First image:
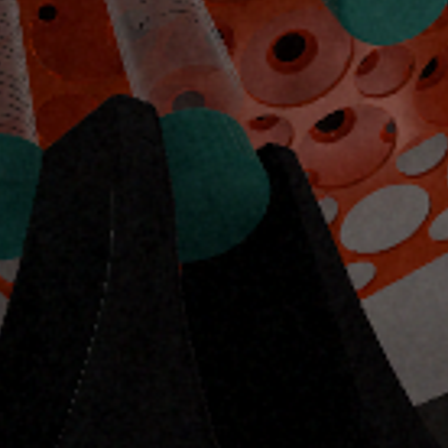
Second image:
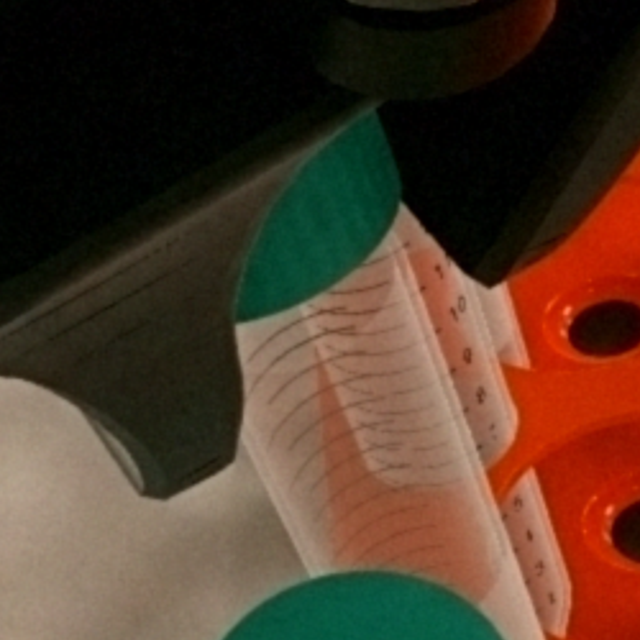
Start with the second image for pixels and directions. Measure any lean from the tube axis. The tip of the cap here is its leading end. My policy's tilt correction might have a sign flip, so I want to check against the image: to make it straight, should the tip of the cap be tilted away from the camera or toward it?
The tip should be tilted away from the camera.

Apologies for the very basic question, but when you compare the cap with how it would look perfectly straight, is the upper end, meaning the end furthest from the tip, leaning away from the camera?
Yes

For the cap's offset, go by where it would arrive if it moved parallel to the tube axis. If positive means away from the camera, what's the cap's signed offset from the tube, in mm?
-4.5 mm

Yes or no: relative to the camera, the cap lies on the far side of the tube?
No

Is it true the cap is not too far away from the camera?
Yes

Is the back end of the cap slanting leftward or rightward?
It slants rightward.

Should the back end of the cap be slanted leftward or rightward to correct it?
It should be slanted leftward.
